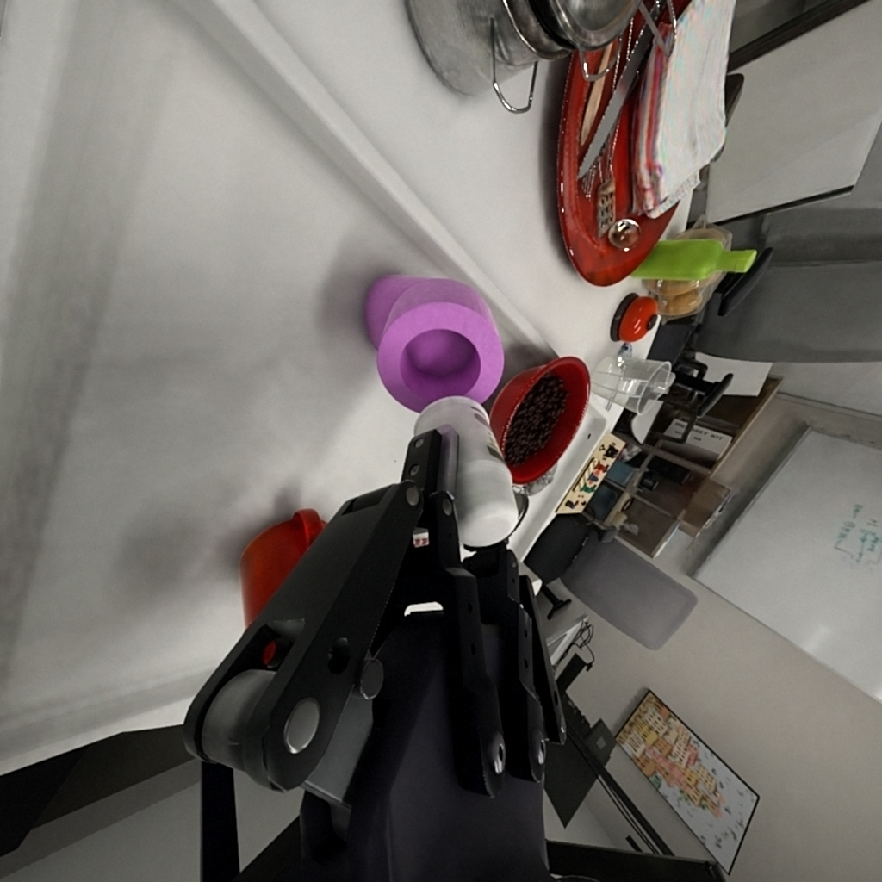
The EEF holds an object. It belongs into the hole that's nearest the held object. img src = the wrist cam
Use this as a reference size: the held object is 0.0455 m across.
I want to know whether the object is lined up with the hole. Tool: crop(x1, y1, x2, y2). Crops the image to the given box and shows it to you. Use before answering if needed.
crop(300, 320, 640, 660)
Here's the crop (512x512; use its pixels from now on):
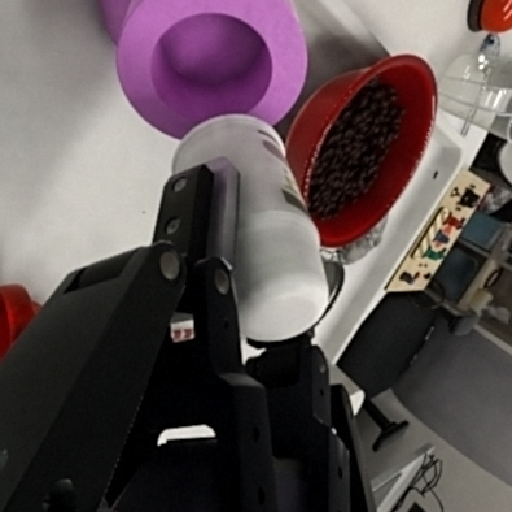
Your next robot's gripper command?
Swing the object's tail end 11° to the left and 7° away from the viewer, pivoting on its leading end. Move the object 6 mm to the left and 30 mm toward the viewer. Then guide it straight in.
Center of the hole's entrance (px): (211,73)
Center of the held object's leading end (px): (228,164)
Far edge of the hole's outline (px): (212,122)
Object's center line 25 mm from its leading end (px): (242,205)
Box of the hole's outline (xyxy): [150, 12, 272, 122]
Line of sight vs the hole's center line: 30°
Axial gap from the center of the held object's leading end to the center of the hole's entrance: 19 mm
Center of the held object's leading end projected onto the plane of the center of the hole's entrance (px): (227,134)
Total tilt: 13°
